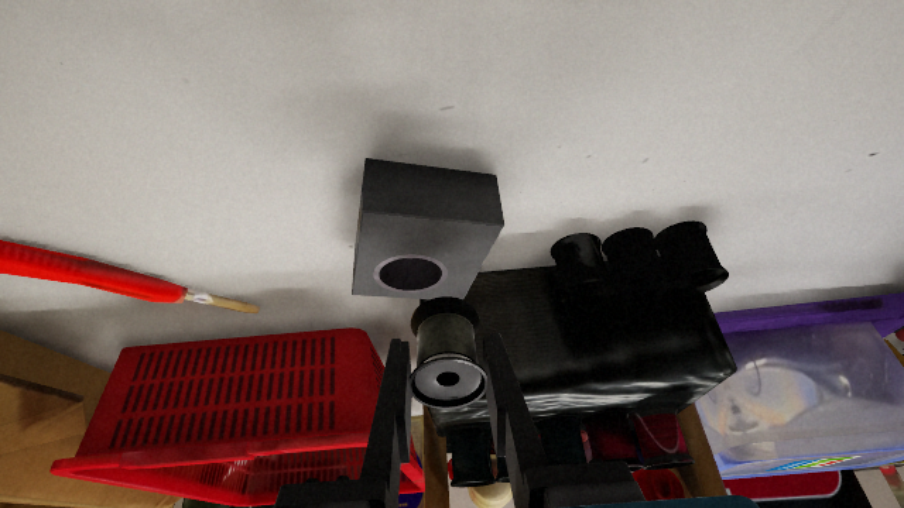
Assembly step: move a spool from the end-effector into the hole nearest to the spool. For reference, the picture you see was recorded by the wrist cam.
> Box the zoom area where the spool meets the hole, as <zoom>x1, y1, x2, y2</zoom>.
<zoom>270, 180, 530, 440</zoom>
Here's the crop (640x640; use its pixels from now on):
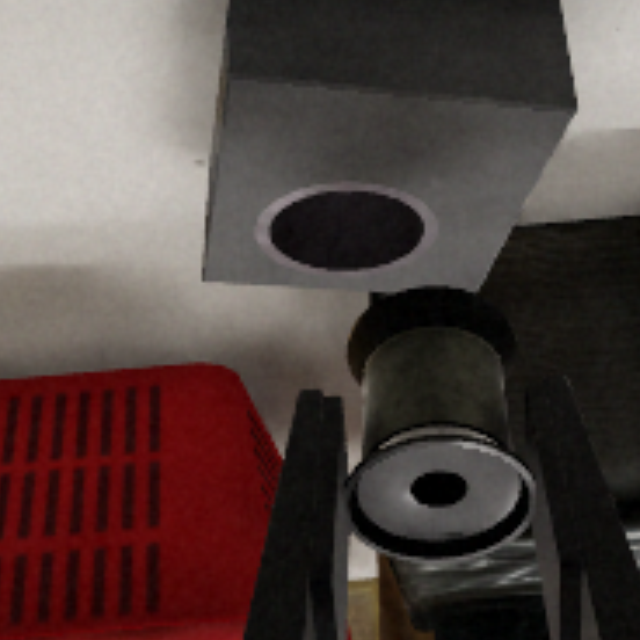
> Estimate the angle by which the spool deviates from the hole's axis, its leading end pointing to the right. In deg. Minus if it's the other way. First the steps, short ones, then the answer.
Leading end at (432, 349)
30 mm back along its center line: (438, 484)
If it were straight, that would be at (442, 513)
The difference has a component of 4.2 px to the left
At about 6.11 px/mm, that's 4.2 / 6.11 = 0.7 mm
Its back end leans asin(0.7 / 30) = 1° that way, so its leading end points to the right
Final answer: +1
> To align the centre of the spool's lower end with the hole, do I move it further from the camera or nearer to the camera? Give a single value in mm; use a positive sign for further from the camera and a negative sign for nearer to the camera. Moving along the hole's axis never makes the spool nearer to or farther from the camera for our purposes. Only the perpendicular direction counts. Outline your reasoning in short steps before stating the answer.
Leading end at (432, 349), hole at (347, 232)
Gap along the axis ≈ 31.5 mm
Pushed straight in, it lands at (422, 203)
Its miss has a component of 26.2 px nearer to the camera
Scale that way ≈ 2.63 px/mm
Offset = 26.2 / 2.63 = 10.0 mm
Final answer: +10.0
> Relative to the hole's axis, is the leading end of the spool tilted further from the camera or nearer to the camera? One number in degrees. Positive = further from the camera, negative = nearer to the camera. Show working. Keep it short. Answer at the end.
If it were straight, the spool would be seen about 65° from end-on
It's seen about 46° from end-on
Its back end leans 65 - 46 = 19° nearer to the camera, so its leading end points further from the camera
Final answer: +19
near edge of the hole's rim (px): (343, 190)
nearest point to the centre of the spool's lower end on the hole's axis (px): (349, 375)
